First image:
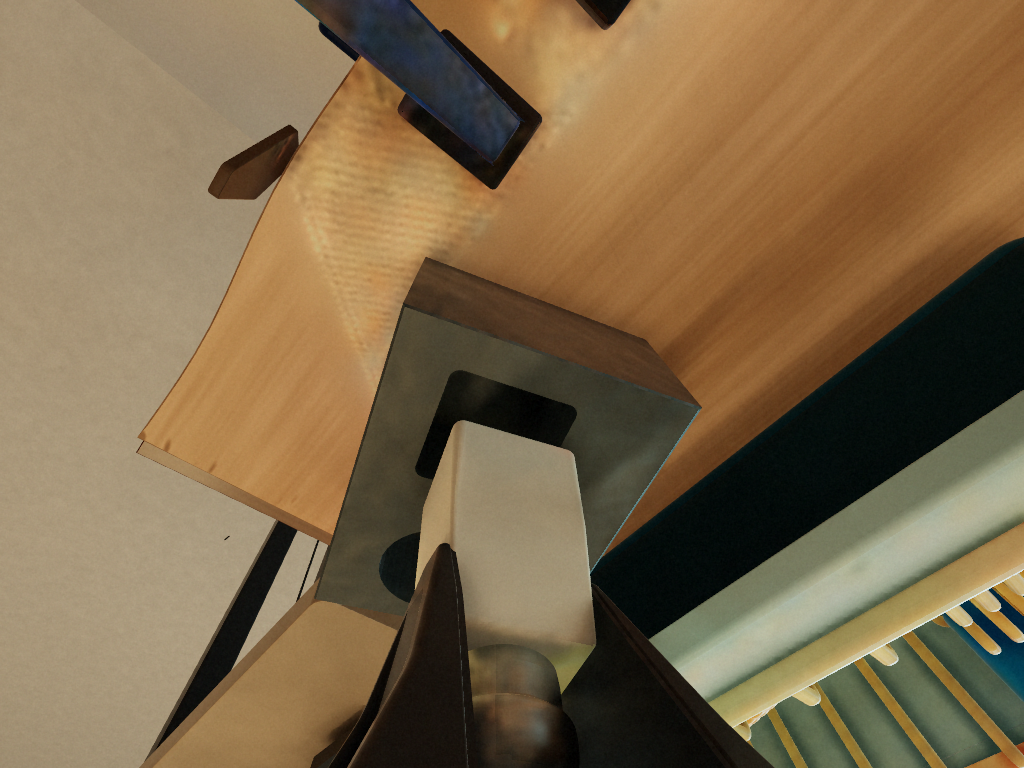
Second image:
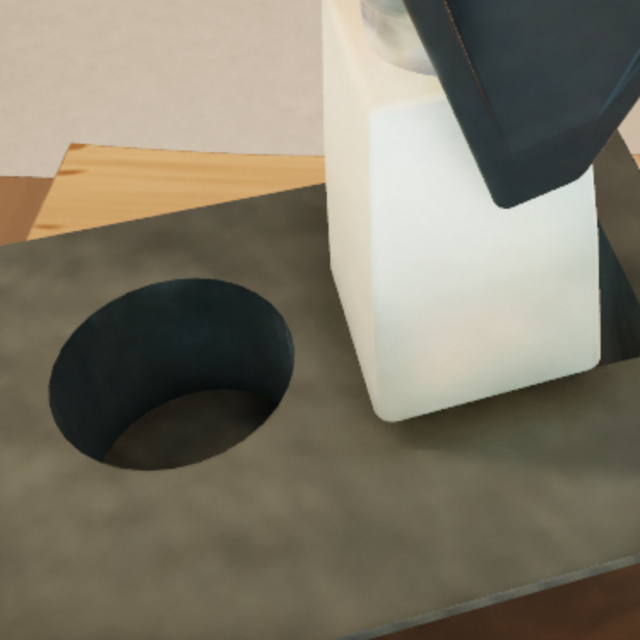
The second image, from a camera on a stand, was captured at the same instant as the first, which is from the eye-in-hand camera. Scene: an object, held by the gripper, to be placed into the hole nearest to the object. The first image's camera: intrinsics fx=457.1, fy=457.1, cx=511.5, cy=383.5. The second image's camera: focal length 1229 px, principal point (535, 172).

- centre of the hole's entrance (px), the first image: (494, 442)
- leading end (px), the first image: (496, 481)
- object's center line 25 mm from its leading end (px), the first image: (497, 548)
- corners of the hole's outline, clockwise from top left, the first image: (452, 366), (580, 408), (528, 505), (412, 474)
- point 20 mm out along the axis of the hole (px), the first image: (496, 489)
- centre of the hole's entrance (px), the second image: (516, 291)
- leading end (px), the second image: (461, 313)
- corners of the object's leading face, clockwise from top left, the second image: (328, 262), (531, 215), (606, 368), (379, 430)
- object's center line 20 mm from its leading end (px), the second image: (457, 224)
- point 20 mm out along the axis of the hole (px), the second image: (517, 206)
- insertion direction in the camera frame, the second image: [-0.02, 0.73, 0.69]
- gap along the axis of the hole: 0.0033 m
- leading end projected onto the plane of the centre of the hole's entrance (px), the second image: (462, 326)
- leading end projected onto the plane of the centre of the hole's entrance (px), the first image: (496, 474)

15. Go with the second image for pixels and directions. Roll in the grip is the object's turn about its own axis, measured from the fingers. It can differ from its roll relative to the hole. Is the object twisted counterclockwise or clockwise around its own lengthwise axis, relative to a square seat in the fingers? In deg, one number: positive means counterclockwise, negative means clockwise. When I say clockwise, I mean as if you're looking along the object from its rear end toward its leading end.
2

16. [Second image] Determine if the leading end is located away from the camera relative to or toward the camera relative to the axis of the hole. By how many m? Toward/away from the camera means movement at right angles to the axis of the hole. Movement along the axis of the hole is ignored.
toward, 0.0075 m

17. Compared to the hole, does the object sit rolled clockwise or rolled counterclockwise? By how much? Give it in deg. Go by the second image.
counterclockwise, 2 deg

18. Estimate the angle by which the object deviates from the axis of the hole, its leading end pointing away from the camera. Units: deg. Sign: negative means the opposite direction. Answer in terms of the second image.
-1

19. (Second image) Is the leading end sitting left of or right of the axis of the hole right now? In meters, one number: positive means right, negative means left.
-0.0090
